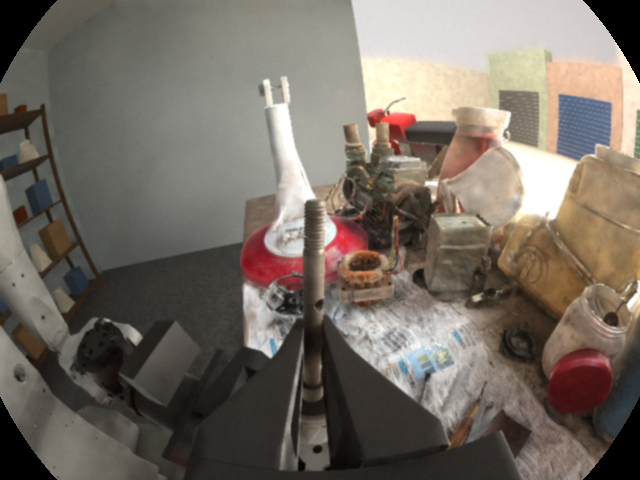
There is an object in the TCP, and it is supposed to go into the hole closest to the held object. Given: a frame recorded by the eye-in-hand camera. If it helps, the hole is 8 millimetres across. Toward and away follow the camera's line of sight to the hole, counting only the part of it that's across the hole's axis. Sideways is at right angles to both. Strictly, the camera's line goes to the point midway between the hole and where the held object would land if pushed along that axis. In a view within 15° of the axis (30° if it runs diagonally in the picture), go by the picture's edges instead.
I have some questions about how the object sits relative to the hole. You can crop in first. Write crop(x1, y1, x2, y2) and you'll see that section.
crop(260, 380, 360, 480)
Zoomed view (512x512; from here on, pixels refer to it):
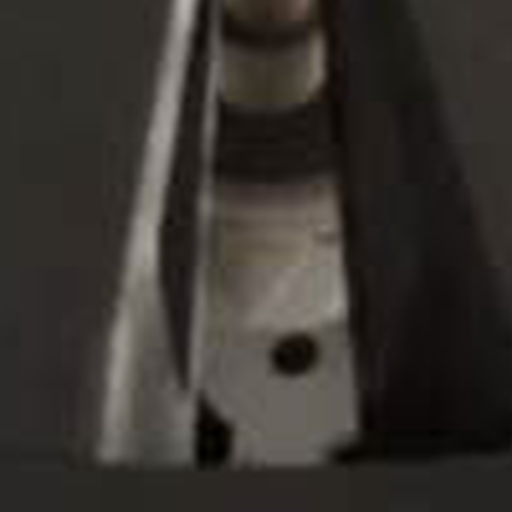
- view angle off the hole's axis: 15 degrees
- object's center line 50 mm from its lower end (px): x=265, y=142

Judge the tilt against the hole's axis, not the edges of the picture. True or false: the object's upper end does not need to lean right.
true

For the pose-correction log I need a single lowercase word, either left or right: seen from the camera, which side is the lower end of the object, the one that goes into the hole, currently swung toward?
left
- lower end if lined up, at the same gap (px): x=282, y=337
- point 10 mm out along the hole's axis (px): x=282, y=337

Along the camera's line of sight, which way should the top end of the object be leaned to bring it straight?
Toward the camera

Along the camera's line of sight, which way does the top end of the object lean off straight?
Away from the camera
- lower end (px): x=264, y=313
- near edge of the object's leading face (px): x=277, y=332
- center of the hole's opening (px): x=292, y=351

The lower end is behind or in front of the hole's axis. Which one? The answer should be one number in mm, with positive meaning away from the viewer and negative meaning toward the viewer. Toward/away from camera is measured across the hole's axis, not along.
5

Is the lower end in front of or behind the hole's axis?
behind
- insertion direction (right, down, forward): [0.12, 0.87, 0.47]
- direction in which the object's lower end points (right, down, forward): [-0.03, 0.95, 0.30]
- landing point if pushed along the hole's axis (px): x=274, y=328
